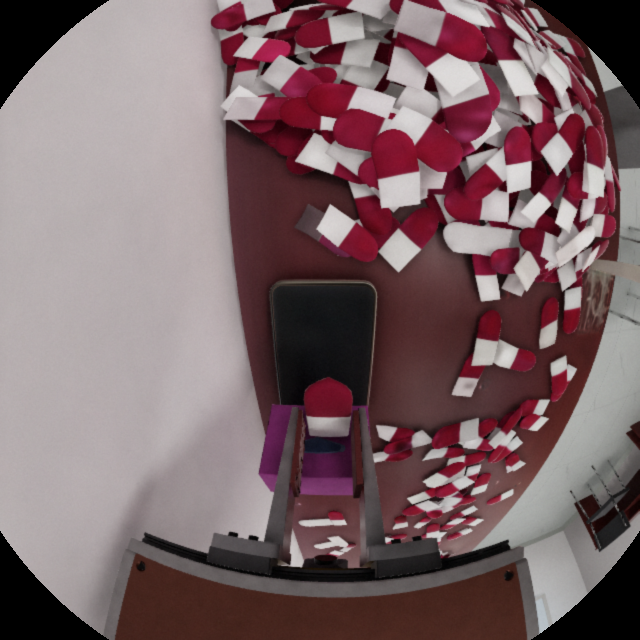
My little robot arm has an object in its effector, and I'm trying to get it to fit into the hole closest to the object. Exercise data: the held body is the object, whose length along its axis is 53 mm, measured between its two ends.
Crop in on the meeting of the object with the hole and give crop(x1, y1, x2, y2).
crop(260, 360, 370, 470)
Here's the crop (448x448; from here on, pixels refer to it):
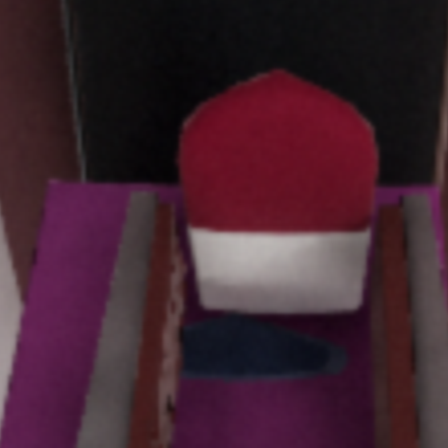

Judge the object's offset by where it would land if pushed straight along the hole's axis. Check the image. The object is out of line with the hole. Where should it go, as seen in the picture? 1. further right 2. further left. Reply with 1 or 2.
2

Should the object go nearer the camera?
Yes

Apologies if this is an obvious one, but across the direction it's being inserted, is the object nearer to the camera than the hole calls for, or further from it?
further
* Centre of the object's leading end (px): (280,300)
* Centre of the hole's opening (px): (233,346)
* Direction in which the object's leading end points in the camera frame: [0.04, 0.79, 0.61]
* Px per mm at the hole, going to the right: 6.7
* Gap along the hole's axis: 3.0 mm
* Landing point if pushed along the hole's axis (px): (281,309)
